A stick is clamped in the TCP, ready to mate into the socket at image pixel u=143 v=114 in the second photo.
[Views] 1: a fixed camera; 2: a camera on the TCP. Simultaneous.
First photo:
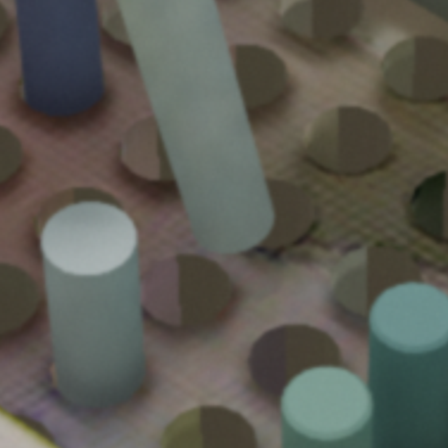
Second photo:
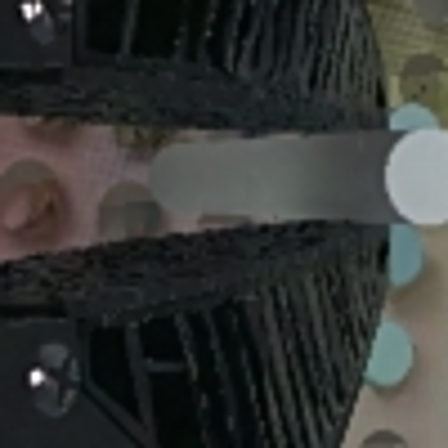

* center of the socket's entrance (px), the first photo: (268, 212)
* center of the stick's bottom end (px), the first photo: (234, 225)
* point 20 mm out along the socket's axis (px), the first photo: (265, 76)
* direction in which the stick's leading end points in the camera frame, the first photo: [0.16, 0.68, 0.72]
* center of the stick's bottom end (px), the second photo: (177, 177)
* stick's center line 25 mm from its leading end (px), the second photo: (250, 177)
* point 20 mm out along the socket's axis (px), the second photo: (223, 99)
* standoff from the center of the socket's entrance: 7 mm
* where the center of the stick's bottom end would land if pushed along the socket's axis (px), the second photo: (150, 181)
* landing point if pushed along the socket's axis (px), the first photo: (236, 271)
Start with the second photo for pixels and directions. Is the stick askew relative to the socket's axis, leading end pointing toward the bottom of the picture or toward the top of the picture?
up
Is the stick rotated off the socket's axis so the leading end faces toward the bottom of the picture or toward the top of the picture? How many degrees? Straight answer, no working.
2 degrees up
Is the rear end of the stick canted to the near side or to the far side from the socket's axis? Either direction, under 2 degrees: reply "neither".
near side
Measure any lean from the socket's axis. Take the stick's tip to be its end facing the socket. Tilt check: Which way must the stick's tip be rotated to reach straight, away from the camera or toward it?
The tip must be rotated 10° toward the camera.
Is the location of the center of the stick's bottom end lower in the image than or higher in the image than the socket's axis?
lower
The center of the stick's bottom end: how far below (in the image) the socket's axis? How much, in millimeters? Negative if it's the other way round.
8
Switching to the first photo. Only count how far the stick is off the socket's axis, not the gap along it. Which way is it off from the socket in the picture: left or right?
Left
